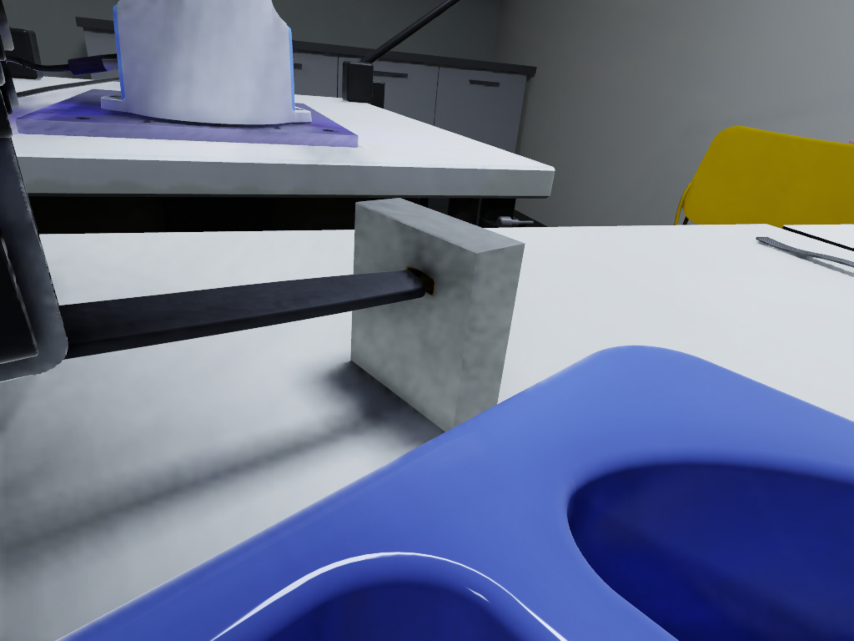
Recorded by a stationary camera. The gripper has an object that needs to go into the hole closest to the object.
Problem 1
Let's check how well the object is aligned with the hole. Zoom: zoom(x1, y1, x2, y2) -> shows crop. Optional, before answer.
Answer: zoom(310, 220, 470, 380)
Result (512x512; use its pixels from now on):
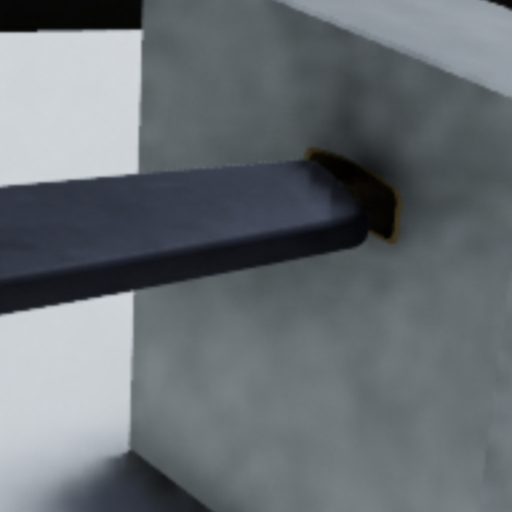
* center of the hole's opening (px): (350, 191)
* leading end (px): (345, 199)
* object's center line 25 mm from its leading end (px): (85, 233)
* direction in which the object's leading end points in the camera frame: [0.79, -0.15, 0.59]
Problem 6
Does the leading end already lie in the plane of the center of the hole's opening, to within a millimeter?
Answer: yes
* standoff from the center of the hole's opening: 0.9 mm
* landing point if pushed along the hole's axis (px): (353, 197)
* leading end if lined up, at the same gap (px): (343, 193)
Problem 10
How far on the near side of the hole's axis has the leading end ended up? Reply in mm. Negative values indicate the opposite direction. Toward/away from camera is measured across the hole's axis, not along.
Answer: 0.2
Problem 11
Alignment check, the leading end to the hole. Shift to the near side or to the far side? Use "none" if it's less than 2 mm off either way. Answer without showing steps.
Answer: none
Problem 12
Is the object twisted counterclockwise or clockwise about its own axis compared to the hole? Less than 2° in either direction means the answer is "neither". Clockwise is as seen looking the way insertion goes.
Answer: clockwise
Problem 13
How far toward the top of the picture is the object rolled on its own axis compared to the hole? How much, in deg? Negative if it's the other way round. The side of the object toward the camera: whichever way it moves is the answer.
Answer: -14
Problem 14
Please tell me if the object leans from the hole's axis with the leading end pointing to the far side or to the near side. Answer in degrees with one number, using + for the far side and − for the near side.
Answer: -2
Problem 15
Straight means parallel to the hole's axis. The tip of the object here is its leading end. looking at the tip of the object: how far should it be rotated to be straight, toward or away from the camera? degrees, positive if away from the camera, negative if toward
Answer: +2°
